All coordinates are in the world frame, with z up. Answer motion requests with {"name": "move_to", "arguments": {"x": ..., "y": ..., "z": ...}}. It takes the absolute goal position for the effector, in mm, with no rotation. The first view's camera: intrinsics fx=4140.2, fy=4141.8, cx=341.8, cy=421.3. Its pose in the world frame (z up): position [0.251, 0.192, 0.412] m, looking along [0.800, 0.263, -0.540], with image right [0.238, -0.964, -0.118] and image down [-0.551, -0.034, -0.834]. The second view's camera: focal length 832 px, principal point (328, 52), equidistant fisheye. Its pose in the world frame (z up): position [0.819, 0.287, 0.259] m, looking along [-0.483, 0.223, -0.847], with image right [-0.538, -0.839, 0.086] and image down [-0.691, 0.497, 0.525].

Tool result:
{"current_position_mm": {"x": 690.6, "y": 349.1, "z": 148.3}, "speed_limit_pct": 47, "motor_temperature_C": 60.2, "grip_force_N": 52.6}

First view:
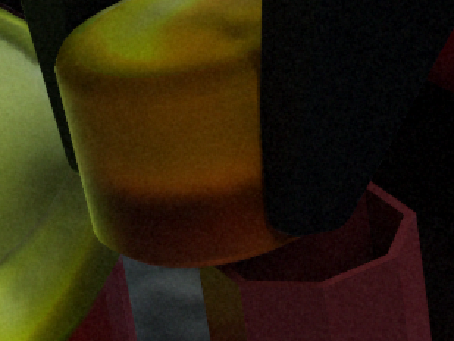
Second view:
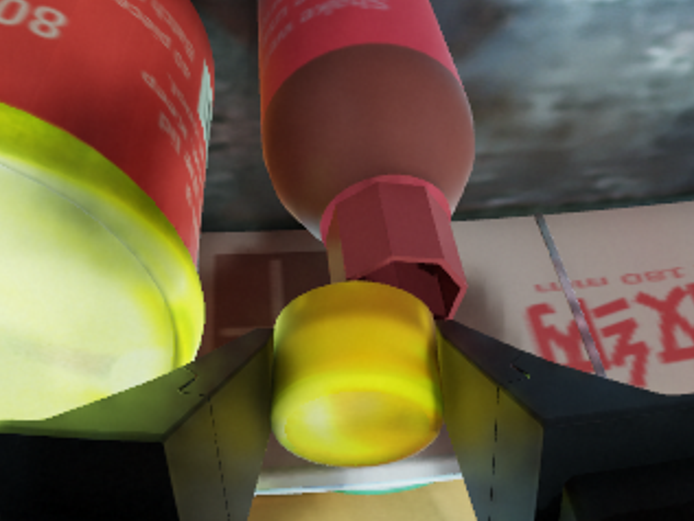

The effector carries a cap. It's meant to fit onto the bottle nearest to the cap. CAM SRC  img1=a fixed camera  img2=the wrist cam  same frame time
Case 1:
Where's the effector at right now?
{"x": 690.6, "y": 349.1, "z": 148.3}

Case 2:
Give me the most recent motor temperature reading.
60.2 C

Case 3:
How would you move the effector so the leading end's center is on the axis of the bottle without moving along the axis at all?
{"name": "move_to", "arguments": {"x": 689.4, "y": 337.9, "z": 148.3}}
